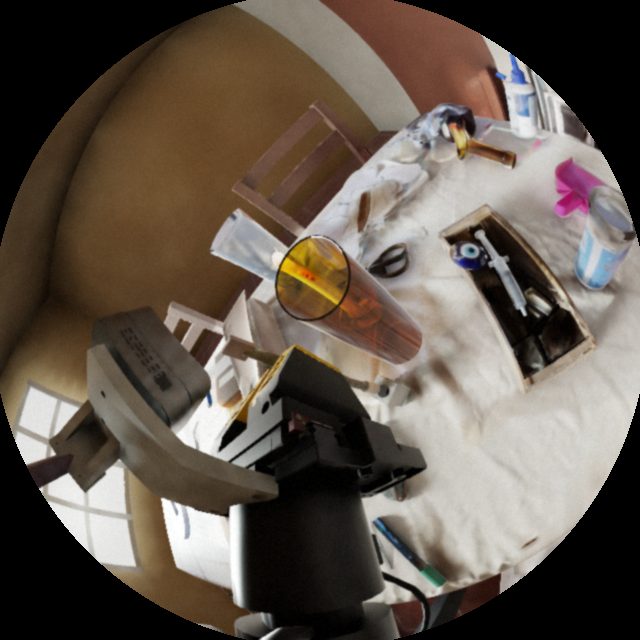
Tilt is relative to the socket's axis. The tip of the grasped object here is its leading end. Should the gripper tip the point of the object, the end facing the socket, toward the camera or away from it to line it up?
Away from it
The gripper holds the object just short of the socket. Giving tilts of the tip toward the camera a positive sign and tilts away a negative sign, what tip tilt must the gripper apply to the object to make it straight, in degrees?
-2.0°
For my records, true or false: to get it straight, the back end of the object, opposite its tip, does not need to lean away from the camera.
True
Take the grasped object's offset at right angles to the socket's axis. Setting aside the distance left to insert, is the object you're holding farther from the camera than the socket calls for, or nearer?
Farther
